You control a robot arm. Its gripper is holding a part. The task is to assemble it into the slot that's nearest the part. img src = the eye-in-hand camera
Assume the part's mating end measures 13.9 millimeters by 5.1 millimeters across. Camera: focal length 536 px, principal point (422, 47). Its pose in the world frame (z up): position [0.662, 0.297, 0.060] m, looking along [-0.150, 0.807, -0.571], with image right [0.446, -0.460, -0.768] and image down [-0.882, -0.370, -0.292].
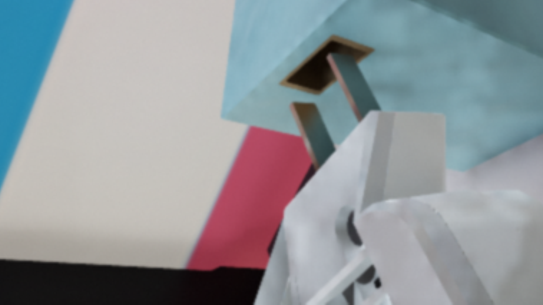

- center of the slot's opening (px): (325, 67)
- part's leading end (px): (320, 80)
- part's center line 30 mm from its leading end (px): (394, 239)
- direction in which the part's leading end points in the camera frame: [-0.45, -0.72, 0.52]
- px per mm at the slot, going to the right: 5.7
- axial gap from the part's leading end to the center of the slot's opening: 4.1 mm
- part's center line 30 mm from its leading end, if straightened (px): (317, 264)
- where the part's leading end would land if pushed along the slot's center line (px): (320, 60)
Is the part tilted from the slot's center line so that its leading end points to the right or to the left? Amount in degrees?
left, 21 degrees
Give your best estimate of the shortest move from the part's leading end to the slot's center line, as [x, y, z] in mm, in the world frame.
[-1.2, 1.0, -1.8]
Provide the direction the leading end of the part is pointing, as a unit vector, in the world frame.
[0.36, 0.90, 0.26]
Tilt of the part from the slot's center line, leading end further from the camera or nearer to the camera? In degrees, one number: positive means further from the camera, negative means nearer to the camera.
6
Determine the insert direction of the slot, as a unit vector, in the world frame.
[0.61, 0.79, 0.00]
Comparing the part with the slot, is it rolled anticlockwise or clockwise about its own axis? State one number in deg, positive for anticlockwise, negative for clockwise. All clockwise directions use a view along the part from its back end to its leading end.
-3
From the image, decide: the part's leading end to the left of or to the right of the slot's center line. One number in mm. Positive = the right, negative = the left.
-0.8
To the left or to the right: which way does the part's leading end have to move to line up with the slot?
right
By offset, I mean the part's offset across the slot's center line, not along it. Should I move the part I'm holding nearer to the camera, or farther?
I should move it farther.
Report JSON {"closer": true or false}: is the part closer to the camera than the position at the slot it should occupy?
{"closer": true}
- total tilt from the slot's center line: 22 degrees
